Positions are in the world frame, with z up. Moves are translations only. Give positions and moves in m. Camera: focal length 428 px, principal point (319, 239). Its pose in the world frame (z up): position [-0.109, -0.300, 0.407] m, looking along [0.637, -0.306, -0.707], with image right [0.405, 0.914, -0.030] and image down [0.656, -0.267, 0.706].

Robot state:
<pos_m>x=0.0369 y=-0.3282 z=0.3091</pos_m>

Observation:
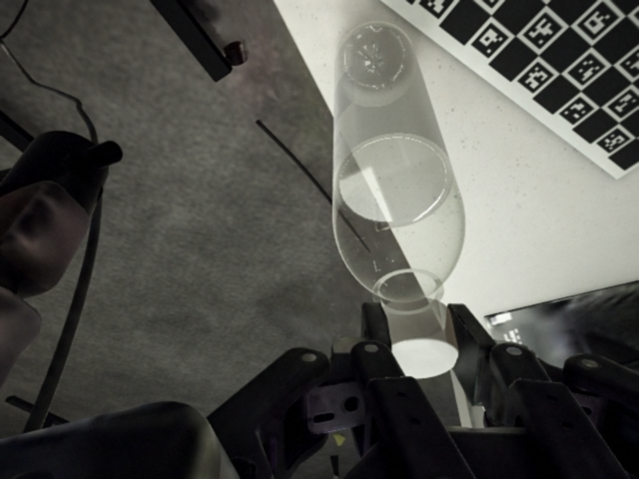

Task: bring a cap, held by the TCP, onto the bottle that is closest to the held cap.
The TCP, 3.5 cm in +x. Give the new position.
x=0.0719 y=-0.3282 z=0.3091
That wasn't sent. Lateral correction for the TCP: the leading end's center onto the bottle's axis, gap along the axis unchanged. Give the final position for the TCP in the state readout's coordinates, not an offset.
x=0.0561 y=-0.3321 z=0.3091
